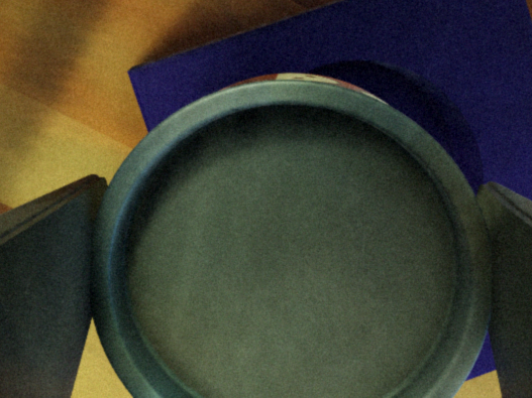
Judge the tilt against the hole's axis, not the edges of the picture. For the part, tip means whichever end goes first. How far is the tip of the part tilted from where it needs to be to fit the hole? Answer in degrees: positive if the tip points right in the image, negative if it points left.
+10°
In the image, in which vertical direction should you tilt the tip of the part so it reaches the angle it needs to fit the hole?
Down
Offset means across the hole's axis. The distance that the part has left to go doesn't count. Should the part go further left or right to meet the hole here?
right
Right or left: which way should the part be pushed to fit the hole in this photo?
It should be pushed to the right.
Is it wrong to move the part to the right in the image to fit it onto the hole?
No
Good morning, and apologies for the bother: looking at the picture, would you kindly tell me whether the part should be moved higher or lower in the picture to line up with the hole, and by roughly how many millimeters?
Higher, by 1 mm
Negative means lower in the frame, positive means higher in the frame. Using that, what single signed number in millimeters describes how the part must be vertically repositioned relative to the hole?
+1 mm
